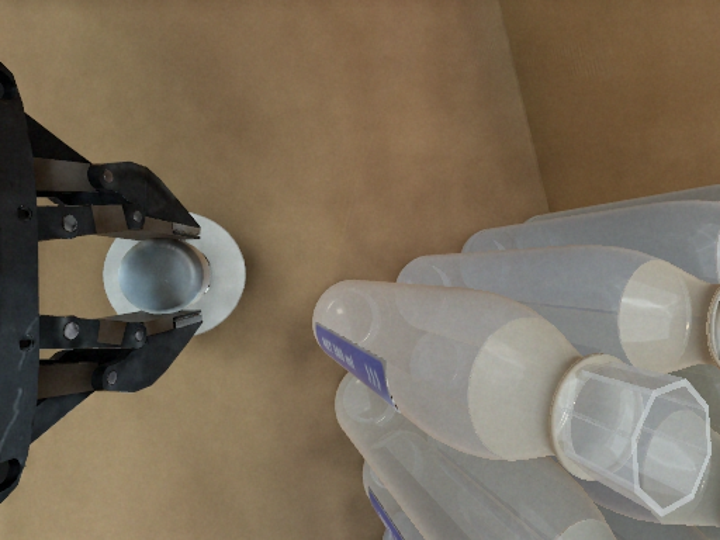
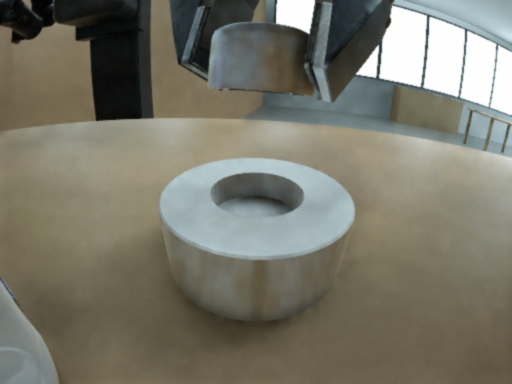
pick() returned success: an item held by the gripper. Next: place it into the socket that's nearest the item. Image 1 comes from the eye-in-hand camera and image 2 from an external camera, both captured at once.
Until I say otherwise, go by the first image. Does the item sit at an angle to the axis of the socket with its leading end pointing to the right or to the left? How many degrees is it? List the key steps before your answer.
Leading end at (172, 275)
10 mm back along its center line: (165, 275)
If it were straight, that would be at (168, 275)
The difference has a component of 3.1 px to the left
At about 2.64 px/mm, that's 3.1 / 2.64 = 1.2 mm
Its tail end leans asin(1.2 / 10) = 7° that way, so its leading end points to the right
=> 7° right
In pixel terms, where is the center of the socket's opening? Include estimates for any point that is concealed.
(178, 274)
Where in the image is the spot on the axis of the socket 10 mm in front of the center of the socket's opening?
(176, 274)
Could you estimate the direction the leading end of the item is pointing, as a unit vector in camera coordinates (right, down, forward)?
[-0.25, 0.00, 0.97]
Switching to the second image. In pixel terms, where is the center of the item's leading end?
(260, 91)
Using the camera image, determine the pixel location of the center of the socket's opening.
(257, 191)
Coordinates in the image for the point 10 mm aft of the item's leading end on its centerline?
(263, 59)
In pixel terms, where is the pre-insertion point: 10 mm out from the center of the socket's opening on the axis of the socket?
(258, 165)
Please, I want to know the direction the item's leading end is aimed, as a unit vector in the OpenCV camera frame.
[-0.08, 0.93, 0.37]
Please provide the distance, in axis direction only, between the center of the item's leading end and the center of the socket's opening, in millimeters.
34.9
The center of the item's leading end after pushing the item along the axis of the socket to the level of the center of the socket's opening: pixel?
(257, 192)
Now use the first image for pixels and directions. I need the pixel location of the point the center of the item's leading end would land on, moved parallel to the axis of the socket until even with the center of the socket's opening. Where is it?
(180, 274)
